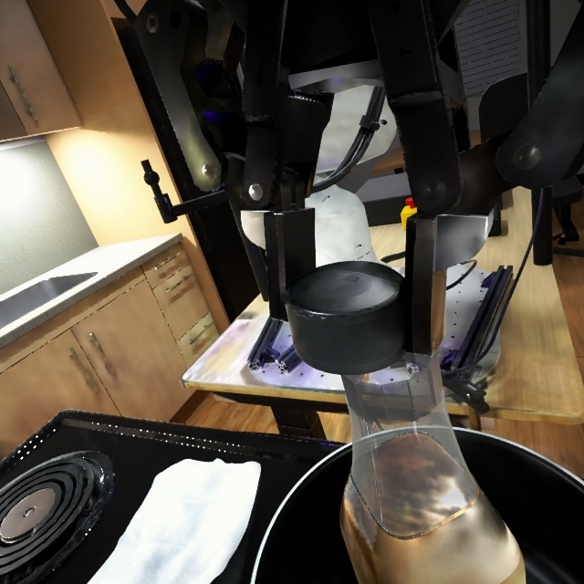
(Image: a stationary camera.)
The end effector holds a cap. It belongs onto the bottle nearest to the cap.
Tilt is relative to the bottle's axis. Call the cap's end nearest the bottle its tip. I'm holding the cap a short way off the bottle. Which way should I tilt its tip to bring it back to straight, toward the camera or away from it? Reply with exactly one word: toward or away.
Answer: toward

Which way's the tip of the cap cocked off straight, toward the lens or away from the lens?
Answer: Away

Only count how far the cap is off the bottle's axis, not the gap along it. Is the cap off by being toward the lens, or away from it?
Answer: Toward the lens, 6.3 mm.

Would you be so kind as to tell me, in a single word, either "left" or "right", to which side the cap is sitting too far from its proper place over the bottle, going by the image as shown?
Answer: left

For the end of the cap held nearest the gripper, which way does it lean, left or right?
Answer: right

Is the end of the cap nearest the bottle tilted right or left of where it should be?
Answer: left
